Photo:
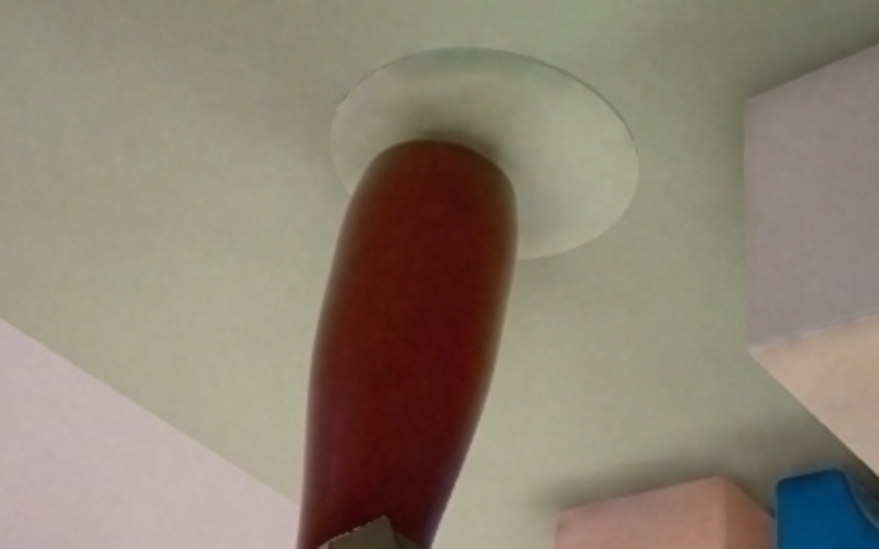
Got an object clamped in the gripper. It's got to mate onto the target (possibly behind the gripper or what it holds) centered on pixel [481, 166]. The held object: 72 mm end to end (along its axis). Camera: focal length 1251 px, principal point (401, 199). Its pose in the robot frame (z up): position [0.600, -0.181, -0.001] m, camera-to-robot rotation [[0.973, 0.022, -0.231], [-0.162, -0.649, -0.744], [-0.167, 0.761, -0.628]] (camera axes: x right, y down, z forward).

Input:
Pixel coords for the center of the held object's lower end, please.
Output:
(440, 189)
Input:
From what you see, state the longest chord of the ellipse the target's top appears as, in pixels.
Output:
310 px
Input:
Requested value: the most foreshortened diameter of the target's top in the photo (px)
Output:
205 px
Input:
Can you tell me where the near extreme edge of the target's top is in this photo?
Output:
(503, 55)
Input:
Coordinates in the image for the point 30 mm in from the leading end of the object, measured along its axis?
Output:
(388, 425)
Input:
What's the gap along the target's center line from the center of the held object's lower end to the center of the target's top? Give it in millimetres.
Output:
3.1 mm
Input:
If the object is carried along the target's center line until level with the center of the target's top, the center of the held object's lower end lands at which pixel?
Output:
(444, 168)
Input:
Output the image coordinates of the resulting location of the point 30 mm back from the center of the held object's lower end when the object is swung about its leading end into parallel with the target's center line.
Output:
(393, 430)
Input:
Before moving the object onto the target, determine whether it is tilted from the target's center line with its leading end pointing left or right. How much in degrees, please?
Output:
right, 1°
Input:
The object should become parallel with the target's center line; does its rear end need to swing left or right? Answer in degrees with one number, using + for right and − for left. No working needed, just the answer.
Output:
+1
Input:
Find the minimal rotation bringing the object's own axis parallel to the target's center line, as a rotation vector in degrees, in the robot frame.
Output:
[2, 1, 0]
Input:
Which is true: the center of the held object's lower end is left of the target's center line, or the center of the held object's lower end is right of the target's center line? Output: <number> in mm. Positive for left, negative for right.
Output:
+4.0
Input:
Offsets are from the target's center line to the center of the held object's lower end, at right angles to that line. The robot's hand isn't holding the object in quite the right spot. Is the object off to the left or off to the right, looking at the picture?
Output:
It's off to the left.
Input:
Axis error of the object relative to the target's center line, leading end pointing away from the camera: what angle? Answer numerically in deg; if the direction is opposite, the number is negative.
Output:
+1
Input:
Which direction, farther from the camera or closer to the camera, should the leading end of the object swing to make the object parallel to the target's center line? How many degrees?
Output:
closer, 1°
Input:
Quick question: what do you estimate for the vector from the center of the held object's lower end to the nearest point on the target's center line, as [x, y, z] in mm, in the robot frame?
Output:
[4.2, 0.5, 0.0]
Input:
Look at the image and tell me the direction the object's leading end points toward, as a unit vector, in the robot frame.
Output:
[0.01, -0.03, -1.00]
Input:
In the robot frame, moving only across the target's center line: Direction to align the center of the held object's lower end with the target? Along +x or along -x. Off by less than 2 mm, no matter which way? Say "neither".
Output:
+x
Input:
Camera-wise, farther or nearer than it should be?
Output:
Farther
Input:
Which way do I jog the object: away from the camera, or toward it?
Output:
toward
